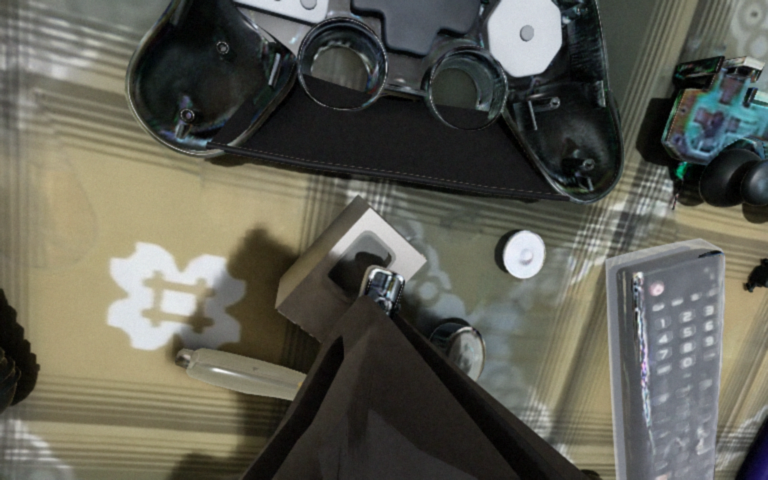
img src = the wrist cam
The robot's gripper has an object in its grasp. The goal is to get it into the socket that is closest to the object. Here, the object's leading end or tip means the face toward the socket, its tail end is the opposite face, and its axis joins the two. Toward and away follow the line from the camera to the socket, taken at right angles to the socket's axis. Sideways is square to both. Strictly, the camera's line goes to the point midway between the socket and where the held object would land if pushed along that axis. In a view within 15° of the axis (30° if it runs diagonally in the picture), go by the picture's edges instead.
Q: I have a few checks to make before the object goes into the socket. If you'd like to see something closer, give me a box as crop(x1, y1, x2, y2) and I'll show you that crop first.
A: crop(240, 190, 420, 370)
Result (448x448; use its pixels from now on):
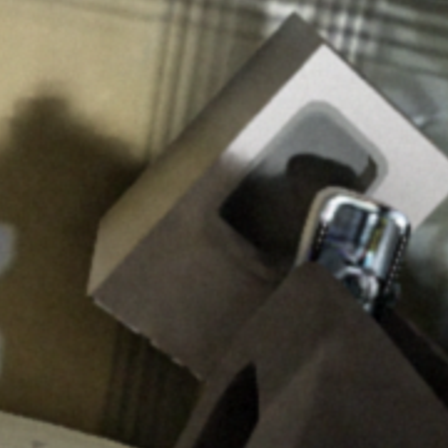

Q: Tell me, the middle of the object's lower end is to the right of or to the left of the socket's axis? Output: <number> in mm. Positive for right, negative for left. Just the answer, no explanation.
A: 0.4

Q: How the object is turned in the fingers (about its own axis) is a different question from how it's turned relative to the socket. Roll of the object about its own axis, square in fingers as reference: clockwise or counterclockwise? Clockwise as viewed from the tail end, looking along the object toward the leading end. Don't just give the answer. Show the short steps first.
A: Across its leading end, its midline runs from [309, 346] to [360, 192]
Square in the fingers, that would run from [289, 339] to [379, 201]
So it's rolled about 16° counterclockwise
So: counterclockwise

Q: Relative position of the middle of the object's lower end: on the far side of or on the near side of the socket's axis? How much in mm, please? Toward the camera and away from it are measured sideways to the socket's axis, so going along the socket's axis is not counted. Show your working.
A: Leading end at [334, 269], socket at [298, 194]
Gap along the axis ≈ 22.9 mm
Pushed straight in, it lands at [306, 204]
Its miss has a component of 12.1 px to the far side
Scale that way ≈ 6.73 px/mm
Offset = 12.1 / 6.73 = 1.8 mm
So: 1.8 mm to the far side

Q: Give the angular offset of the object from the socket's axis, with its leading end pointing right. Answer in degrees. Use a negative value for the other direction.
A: -8

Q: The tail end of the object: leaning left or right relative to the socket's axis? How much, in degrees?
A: 8° right

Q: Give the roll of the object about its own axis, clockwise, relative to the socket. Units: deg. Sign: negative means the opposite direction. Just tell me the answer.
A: -23

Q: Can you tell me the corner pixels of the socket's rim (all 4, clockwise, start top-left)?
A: [314, 103], [389, 170], [283, 282], [205, 219]

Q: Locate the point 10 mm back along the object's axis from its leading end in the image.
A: [361, 296]

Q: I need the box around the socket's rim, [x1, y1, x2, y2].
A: [205, 103, 389, 282]

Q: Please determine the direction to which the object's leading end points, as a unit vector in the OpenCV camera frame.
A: [-0.31, -0.14, 0.94]
